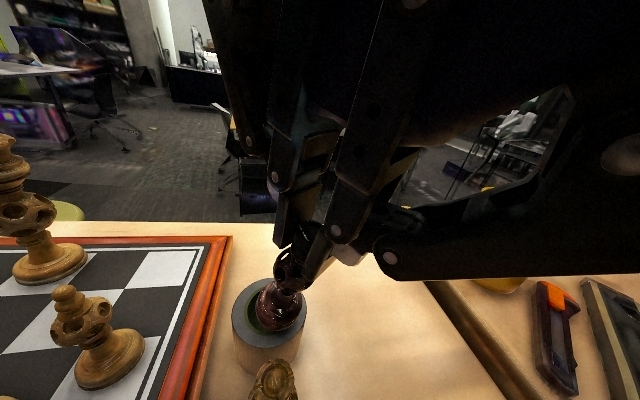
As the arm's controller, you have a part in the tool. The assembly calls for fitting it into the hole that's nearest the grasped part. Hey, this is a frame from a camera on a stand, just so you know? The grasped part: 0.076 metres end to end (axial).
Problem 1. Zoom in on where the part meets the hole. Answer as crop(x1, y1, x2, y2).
crop(170, 140, 380, 350)
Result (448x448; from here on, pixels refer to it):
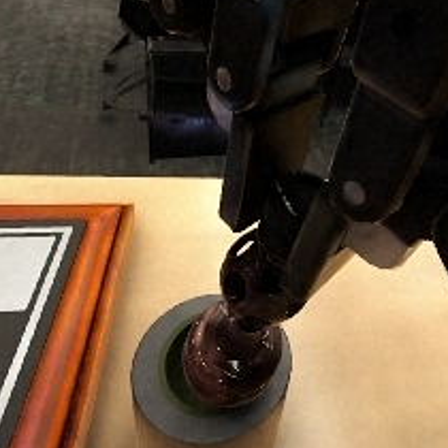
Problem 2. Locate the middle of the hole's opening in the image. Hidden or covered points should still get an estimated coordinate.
(215, 357)
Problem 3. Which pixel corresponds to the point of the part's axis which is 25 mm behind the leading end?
(247, 314)
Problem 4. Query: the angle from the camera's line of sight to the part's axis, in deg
27°
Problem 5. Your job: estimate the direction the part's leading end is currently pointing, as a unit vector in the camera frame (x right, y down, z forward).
[-0.32, 0.77, 0.55]
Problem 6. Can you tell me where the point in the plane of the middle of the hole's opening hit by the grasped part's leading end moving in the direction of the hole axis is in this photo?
(228, 366)
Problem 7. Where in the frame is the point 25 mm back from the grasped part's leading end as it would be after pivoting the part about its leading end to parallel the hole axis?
(235, 305)
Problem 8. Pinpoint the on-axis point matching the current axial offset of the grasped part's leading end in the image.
(215, 347)
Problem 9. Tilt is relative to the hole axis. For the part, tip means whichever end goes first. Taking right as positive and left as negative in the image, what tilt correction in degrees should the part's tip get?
9°
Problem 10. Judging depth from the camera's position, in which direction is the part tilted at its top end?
Toward the camera's position
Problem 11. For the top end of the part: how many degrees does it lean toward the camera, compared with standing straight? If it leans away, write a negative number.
+6°
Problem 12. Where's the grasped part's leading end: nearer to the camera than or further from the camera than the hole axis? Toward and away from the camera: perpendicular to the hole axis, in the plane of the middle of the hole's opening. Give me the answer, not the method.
nearer
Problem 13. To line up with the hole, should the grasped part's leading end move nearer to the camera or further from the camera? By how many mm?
further, 3 mm
